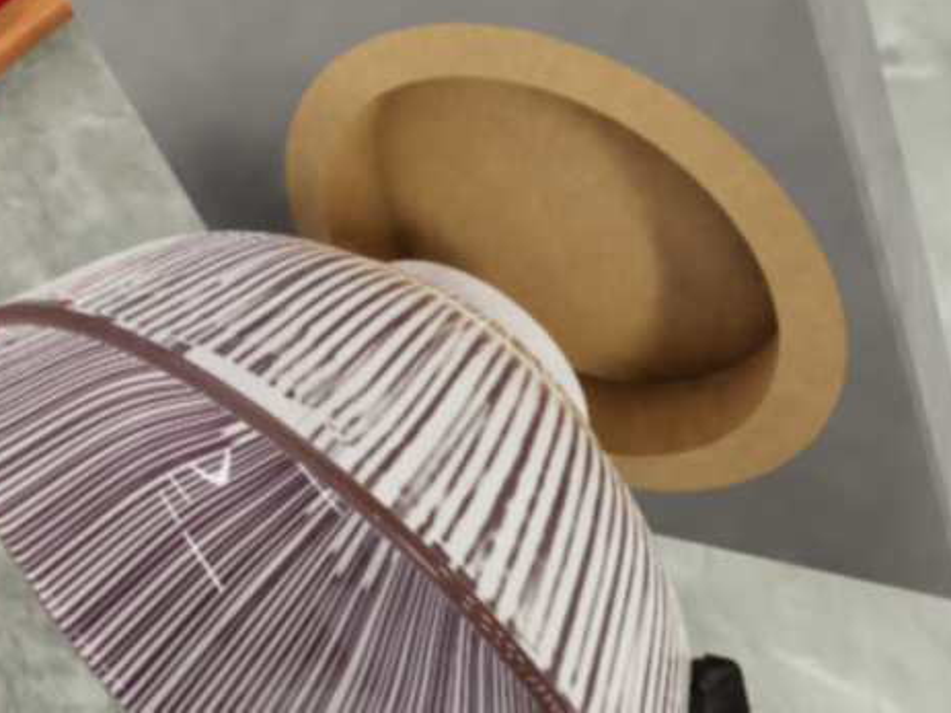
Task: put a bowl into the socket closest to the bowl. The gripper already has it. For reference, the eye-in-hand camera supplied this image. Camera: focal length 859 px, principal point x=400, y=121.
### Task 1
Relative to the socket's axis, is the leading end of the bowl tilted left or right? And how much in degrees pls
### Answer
4° right

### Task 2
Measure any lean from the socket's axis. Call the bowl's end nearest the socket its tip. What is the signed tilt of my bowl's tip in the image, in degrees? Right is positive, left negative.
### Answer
4°

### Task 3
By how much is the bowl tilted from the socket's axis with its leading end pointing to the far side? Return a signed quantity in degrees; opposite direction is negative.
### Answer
5

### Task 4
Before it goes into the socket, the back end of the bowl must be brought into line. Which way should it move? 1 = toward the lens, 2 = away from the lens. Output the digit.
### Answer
2

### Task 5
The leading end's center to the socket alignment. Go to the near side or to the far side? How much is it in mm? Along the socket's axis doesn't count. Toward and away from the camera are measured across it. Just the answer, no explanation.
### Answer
27 mm to the near side

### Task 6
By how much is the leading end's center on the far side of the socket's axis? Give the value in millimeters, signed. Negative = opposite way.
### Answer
27

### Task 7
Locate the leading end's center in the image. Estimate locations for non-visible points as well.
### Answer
x=459, y=374

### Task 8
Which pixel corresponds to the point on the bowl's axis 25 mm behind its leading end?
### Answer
x=382, y=477

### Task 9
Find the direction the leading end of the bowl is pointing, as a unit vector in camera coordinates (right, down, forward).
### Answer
[0.54, -0.44, 0.72]

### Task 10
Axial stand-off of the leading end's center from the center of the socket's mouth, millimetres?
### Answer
3 mm

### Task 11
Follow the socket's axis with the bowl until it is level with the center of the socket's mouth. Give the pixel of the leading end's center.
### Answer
x=466, y=362

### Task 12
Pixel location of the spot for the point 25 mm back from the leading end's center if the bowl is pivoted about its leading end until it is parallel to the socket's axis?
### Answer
x=387, y=489
